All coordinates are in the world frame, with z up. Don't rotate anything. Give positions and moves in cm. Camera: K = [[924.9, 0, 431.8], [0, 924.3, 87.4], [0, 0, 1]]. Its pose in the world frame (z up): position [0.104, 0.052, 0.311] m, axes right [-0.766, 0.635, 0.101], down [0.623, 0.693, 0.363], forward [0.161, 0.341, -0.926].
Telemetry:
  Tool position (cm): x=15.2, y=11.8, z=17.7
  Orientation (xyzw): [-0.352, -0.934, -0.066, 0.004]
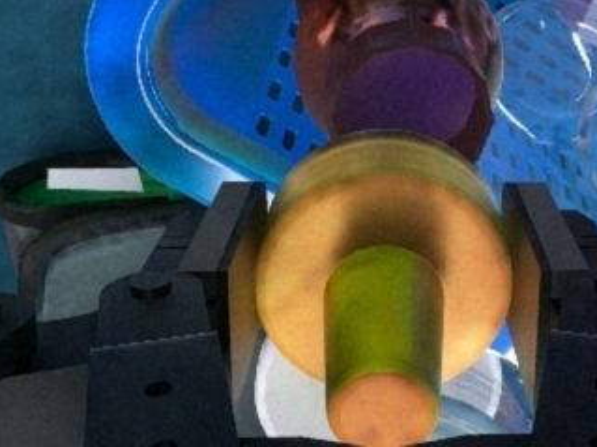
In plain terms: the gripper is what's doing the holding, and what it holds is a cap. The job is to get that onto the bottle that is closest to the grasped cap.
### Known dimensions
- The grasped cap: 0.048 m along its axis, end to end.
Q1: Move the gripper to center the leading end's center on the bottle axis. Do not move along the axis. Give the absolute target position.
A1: x=14.2, y=11.8, z=17.7
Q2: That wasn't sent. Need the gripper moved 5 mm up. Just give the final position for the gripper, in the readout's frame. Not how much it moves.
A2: x=15.2, y=11.8, z=18.2
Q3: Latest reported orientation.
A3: [-0.352, -0.934, -0.066, 0.004]
